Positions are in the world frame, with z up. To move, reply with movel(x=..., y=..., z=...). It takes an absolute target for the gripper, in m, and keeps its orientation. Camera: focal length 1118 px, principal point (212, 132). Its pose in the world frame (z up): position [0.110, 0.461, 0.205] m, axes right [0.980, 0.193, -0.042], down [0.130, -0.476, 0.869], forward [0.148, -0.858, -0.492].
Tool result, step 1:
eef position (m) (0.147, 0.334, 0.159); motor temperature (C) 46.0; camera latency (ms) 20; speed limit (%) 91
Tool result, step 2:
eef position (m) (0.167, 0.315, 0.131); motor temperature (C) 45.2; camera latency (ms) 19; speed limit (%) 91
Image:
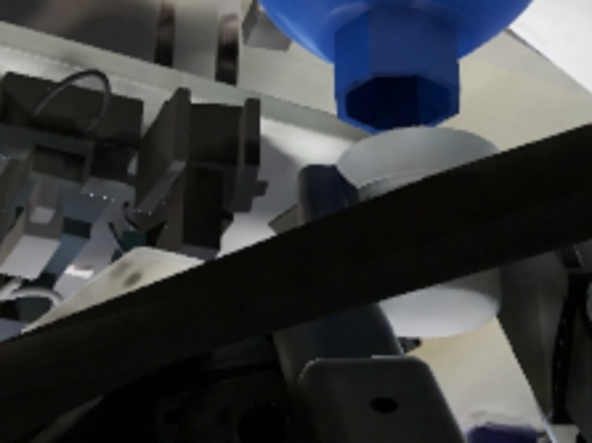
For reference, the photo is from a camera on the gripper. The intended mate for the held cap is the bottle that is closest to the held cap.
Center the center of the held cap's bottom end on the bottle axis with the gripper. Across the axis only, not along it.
movel(x=0.164, y=0.316, z=0.131)
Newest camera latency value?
19 ms
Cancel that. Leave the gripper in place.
movel(x=0.167, y=0.315, z=0.131)
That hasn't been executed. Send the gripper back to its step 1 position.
movel(x=0.147, y=0.334, z=0.159)
